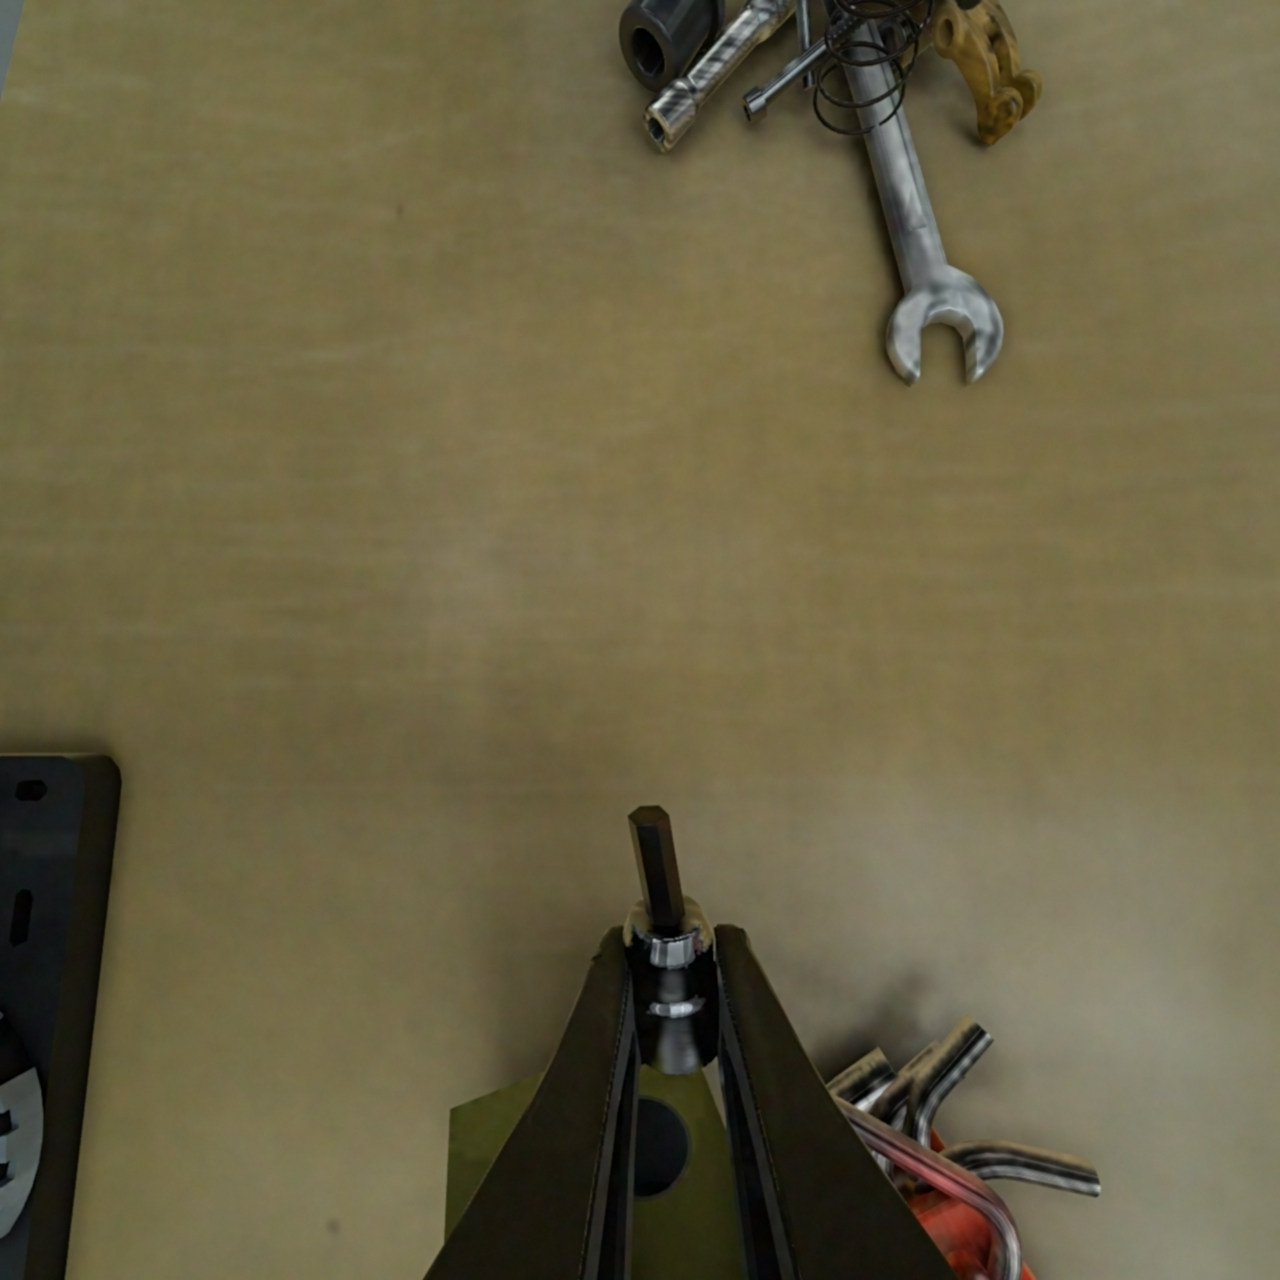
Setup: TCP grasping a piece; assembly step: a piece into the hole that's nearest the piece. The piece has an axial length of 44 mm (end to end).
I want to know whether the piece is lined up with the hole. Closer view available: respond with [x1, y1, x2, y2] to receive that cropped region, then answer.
[450, 600, 1120, 1270]
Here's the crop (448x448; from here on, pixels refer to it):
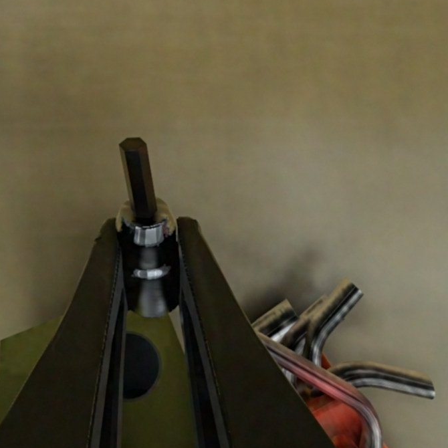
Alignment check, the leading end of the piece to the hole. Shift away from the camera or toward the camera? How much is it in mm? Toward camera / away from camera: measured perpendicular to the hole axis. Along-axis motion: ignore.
away, 2.1 mm
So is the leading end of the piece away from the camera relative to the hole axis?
no
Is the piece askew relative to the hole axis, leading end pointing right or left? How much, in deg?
left, 1°
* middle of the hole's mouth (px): [128, 362]
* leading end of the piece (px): [150, 289]
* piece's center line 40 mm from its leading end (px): [135, 157]
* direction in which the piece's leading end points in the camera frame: [0.10, 0.95, 0.29]
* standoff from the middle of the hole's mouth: 29.0 mm
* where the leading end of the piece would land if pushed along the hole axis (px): [161, 363]
